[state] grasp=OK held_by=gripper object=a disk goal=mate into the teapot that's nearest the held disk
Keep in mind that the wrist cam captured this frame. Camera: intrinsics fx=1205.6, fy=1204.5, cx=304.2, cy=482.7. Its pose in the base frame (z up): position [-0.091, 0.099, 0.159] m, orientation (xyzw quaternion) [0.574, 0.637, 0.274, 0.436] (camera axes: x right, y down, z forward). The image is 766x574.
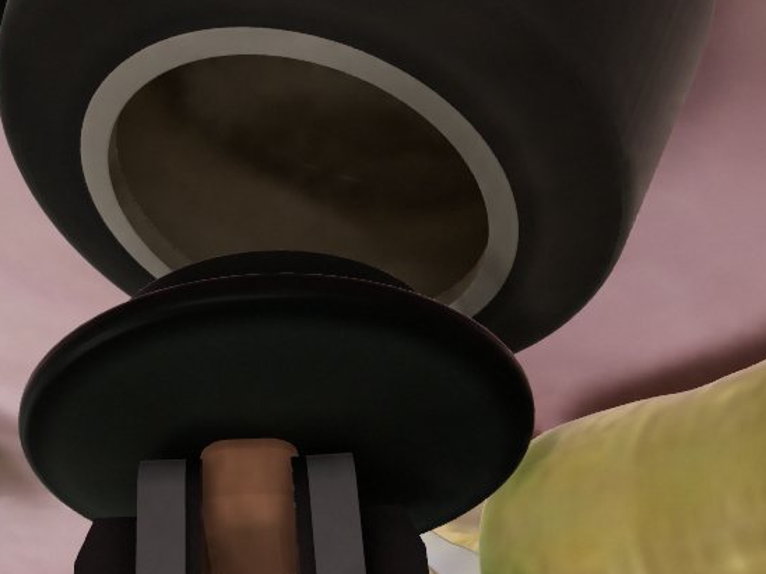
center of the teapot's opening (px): [294, 213]
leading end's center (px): [276, 359]
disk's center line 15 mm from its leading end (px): [278, 464]
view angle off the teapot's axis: 50 deg
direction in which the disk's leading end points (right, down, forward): [-0.03, -0.87, 0.49]
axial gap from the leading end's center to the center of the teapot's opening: 21.2 mm
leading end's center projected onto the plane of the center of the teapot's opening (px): [316, 230]
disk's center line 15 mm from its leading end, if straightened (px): [244, 461]
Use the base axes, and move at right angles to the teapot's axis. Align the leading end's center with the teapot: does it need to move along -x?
yes
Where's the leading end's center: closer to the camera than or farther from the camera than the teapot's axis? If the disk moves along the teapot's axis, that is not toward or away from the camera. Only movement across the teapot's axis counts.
farther
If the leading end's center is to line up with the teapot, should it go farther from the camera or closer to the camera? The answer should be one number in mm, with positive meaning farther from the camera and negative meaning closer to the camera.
-1.9
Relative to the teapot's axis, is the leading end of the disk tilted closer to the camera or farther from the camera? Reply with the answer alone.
farther
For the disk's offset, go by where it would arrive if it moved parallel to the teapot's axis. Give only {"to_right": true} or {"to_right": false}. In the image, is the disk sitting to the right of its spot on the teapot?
{"to_right": true}
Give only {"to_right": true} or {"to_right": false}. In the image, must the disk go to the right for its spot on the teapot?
{"to_right": false}
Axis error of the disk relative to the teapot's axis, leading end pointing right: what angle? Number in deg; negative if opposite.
-15
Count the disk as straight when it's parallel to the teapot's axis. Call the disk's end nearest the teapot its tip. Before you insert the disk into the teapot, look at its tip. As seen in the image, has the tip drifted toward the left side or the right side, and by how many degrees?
The left side, 15 degrees
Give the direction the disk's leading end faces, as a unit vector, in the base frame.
[-0.01, -0.27, -0.96]
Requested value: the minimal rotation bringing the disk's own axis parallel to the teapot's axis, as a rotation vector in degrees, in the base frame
[16, 0, 0]
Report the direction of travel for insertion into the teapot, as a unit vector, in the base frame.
[0.00, 0.00, -1.00]
